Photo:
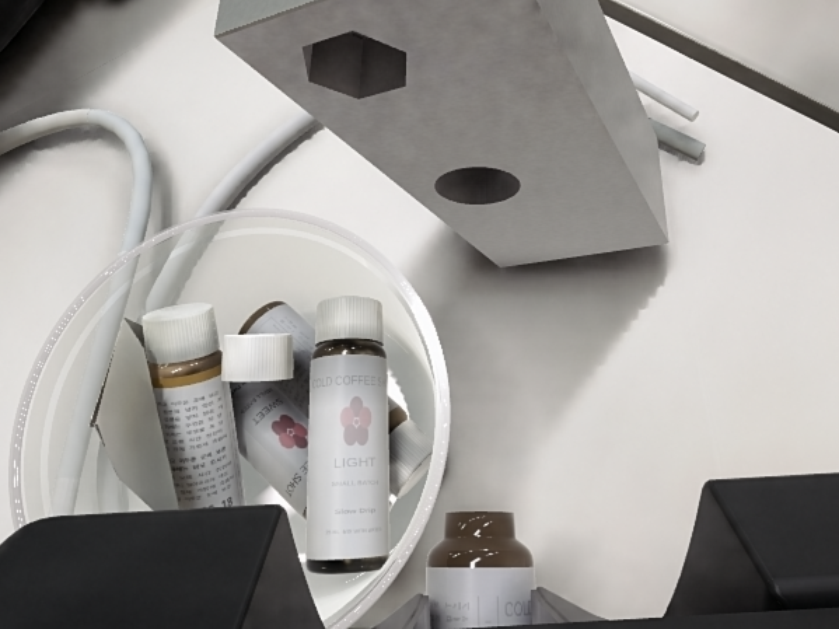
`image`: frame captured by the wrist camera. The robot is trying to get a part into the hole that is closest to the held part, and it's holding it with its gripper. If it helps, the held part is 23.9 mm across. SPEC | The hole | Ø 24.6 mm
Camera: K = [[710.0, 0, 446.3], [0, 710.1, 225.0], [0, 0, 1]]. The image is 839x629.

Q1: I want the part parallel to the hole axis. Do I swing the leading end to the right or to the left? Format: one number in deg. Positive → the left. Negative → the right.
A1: -1

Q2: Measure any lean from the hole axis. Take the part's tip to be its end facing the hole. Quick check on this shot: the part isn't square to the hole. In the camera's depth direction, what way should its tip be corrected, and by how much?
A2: Toward the camera, 2°

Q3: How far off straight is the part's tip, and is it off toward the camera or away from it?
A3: 2°, away from the camera

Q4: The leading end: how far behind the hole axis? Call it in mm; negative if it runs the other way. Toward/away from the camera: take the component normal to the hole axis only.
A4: -10.0
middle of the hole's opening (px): (477, 186)
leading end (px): (479, 513)
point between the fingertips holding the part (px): (475, 609)
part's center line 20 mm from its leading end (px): (480, 613)
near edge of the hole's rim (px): (477, 166)
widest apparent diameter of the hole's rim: 86 px
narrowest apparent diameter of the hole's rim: 38 px
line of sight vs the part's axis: 87 degrees
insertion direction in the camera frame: [0.02, -0.92, 0.39]
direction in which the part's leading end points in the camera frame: [0.00, -0.91, 0.42]
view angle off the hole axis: 64 degrees
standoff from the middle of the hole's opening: 87.0 mm
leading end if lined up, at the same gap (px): (477, 513)
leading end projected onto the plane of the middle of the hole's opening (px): (478, 170)
